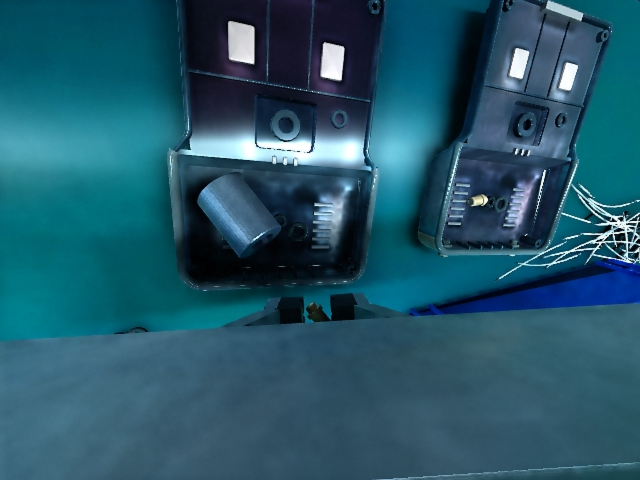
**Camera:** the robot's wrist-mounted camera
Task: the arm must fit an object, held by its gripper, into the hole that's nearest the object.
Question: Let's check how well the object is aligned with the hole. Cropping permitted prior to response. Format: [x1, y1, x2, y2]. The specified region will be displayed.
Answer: [220, 190, 350, 320]
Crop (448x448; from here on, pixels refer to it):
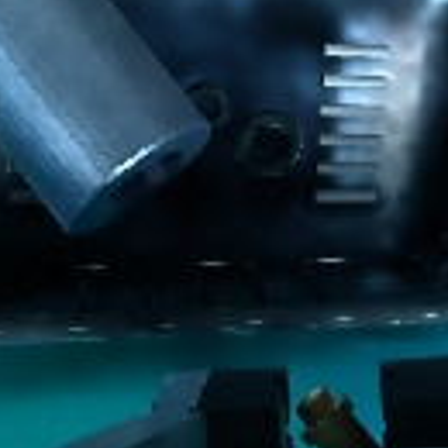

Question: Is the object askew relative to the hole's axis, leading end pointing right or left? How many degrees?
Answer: 1.2° left

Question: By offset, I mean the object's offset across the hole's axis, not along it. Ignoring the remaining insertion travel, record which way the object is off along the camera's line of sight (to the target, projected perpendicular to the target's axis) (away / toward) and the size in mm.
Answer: Away, 5 mm

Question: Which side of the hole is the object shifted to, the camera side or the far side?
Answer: The far side, 5 mm.
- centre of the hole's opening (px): (142, 181)
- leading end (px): (307, 396)
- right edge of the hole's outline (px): (182, 151)
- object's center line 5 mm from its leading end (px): (332, 427)
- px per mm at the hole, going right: 8.1
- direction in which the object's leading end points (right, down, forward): [-0.64, -0.77, 0.03]
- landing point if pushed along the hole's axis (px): (143, 189)
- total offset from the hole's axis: 5 mm
